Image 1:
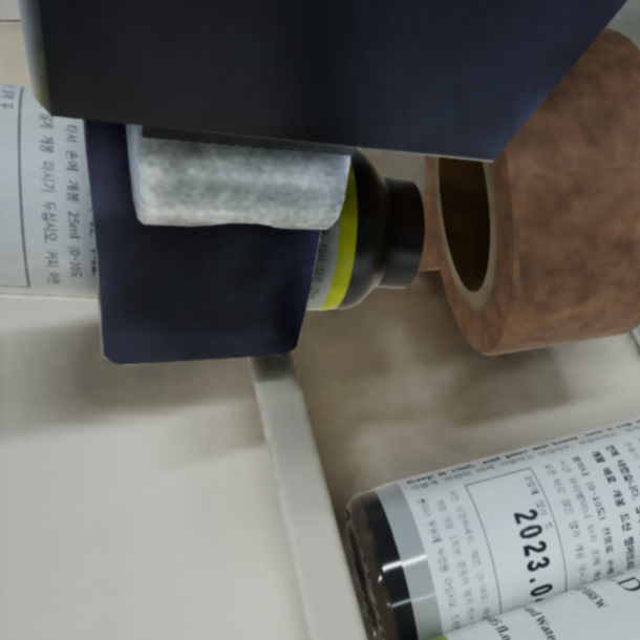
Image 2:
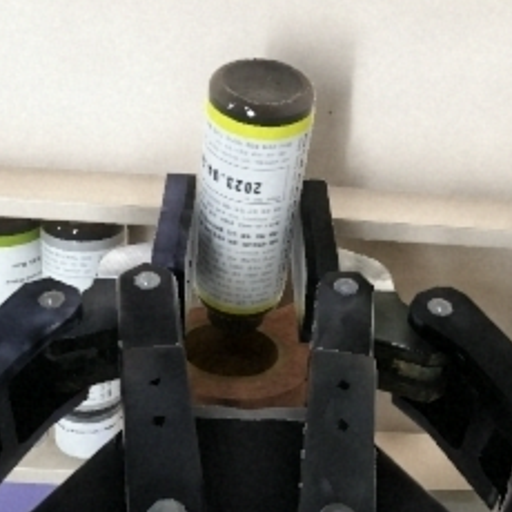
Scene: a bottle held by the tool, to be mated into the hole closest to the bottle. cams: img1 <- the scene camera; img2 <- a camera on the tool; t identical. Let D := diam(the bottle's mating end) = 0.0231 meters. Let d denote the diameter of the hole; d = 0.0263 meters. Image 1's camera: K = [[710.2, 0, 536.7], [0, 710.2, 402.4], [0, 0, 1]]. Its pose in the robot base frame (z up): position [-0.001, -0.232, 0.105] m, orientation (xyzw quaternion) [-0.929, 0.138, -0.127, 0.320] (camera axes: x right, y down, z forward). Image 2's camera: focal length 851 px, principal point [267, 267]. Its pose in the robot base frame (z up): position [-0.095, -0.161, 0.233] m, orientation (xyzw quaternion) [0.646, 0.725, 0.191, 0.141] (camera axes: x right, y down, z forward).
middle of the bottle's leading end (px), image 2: [235, 311]
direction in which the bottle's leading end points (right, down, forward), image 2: [-0.11, 0.74, 0.67]
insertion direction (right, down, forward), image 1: [0.93, -0.17, 0.32]
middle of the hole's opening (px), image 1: [462, 203]
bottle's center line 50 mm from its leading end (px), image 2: [253, 157]
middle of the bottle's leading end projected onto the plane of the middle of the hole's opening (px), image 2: [232, 338]
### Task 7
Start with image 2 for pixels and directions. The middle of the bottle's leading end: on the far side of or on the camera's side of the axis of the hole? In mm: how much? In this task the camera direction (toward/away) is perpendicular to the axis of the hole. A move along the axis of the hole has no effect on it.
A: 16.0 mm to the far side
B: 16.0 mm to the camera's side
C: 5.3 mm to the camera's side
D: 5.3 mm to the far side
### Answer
D
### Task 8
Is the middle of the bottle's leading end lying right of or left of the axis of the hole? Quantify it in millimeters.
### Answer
right, 0.3 mm
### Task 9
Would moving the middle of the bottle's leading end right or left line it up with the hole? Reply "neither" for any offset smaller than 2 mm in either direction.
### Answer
neither
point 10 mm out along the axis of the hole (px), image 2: [233, 316]
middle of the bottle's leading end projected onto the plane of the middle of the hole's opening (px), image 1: [458, 229]
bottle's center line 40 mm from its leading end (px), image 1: [90, 201]
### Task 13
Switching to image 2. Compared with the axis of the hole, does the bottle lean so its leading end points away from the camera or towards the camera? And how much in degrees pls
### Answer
away, 15°
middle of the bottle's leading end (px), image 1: [404, 234]
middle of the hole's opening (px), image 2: [229, 348]
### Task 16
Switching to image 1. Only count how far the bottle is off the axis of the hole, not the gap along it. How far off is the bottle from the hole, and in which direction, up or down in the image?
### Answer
3.7 mm down
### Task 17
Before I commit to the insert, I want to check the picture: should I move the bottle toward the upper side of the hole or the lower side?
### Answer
Move it toward the upper side in the picture.
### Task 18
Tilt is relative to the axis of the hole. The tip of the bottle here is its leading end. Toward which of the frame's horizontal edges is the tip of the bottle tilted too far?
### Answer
Toward the bottom edge
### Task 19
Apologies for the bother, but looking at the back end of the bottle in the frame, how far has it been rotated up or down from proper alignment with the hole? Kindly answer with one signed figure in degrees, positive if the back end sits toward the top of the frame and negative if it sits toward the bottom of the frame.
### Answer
+11°
